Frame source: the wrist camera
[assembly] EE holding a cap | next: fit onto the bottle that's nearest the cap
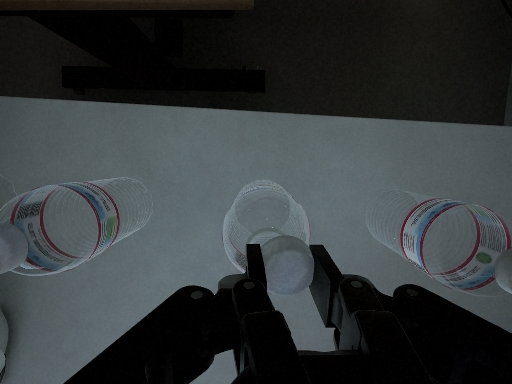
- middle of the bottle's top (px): (269, 256)
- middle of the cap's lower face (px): (284, 260)
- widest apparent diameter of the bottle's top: 41 px
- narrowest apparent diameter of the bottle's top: 39 px
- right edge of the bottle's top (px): (289, 252)
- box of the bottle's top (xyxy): [248, 236, 289, 276]
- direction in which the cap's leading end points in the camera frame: [-0.05, -0.30, 0.95]
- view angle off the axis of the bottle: 17 degrees
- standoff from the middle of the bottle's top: 14.6 mm
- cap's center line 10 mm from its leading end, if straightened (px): (285, 266)
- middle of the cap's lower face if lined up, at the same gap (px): (270, 264)
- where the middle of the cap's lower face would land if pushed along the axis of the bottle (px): (281, 252)

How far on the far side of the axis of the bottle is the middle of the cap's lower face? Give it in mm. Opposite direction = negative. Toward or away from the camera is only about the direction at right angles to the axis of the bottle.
-1.0

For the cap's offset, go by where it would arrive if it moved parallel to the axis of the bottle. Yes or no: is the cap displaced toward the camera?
Yes

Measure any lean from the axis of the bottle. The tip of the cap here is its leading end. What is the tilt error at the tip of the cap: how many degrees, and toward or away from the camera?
12° toward the camera

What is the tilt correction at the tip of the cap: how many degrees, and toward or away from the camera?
12° away from the camera
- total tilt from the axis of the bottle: 12 degrees
